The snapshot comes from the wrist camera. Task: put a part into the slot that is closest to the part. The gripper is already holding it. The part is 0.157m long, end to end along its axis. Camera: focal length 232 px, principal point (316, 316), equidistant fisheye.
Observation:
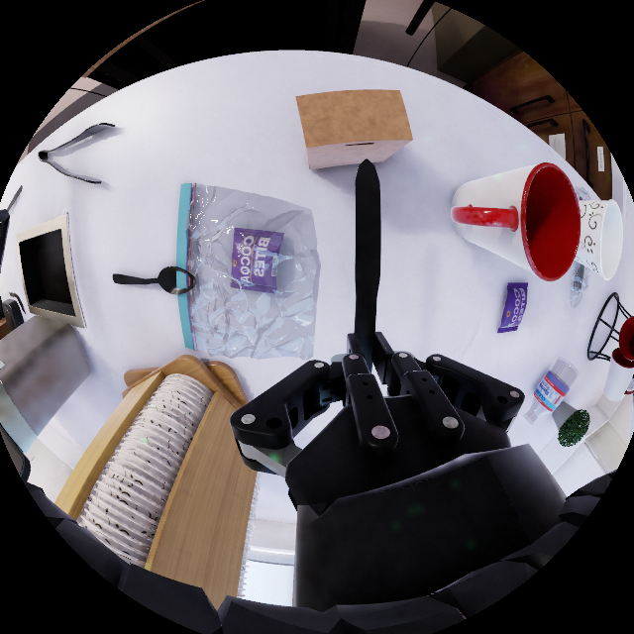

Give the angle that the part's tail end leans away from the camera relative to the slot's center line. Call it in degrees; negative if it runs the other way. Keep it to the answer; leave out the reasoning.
-6
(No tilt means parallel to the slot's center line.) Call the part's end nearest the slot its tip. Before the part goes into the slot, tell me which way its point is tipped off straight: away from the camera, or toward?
Away
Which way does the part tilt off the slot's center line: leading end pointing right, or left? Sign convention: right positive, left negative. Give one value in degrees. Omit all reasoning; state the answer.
8
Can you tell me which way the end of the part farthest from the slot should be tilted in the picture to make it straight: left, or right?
Right
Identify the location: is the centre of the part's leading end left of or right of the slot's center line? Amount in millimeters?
Right, 2.9 mm
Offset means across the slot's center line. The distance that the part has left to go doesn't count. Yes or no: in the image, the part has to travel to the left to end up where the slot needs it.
Yes
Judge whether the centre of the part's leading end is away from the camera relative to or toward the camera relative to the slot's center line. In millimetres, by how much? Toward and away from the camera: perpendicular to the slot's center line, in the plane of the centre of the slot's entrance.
Hard to tell from this view: probably between 8.0 mm toward and 3.0 mm away. I'd look again from closer, or from another side.
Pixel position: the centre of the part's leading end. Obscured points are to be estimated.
(366, 158)
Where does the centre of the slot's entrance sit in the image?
(359, 144)
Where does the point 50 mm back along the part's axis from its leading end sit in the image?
(367, 234)
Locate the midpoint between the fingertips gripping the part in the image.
(363, 344)
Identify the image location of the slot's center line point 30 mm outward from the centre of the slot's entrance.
(367, 187)
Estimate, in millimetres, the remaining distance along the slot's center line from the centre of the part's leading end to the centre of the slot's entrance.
11.2 mm
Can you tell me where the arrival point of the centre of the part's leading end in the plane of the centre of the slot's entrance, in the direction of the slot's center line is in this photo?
(363, 142)
